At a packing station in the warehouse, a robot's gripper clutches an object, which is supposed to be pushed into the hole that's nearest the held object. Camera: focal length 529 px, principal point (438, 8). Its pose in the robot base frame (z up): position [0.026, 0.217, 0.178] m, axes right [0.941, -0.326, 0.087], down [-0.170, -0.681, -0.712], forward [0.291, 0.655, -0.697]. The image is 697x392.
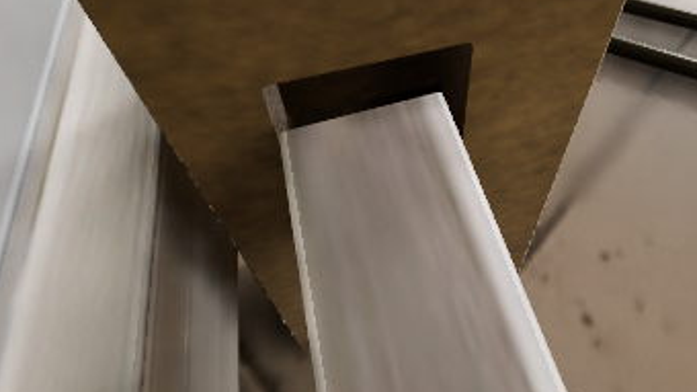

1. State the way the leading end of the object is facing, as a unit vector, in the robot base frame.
[0.00, 1.00, 0.00]

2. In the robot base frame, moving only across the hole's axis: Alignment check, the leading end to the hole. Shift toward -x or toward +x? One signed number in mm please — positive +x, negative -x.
2

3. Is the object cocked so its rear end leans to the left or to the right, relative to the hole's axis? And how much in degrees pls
Right, 2 degrees

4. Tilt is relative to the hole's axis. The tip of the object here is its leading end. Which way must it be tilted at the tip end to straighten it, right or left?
right

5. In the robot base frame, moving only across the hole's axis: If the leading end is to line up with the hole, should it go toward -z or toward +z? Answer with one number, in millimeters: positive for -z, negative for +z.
-5

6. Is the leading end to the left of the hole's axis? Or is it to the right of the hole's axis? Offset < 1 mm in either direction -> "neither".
Left

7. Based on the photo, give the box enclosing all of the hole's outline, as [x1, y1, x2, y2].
[259, 41, 473, 188]

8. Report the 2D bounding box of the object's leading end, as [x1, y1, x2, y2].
[277, 91, 443, 207]

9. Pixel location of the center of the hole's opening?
(377, 120)

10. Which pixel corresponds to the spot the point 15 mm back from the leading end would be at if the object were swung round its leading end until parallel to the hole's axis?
(389, 248)

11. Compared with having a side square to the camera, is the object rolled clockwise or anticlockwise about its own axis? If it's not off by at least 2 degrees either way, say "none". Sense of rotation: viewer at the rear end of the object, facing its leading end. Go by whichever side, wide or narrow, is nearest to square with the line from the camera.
Clockwise

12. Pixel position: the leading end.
(367, 152)

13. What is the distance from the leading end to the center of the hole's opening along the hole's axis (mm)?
2 mm

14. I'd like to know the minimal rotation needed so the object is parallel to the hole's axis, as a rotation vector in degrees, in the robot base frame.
[0, 0, -2]

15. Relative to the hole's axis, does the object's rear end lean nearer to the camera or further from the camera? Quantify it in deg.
0 degrees

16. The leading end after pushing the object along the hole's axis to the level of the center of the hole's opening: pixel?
(365, 142)

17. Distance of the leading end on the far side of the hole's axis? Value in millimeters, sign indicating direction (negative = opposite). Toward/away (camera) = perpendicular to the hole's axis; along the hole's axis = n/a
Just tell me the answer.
5

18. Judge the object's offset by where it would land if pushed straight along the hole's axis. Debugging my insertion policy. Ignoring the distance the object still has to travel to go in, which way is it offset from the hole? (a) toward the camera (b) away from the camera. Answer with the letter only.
b

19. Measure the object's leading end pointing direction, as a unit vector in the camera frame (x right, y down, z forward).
[-0.32, -0.68, 0.66]

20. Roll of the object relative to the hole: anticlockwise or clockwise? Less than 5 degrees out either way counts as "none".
none
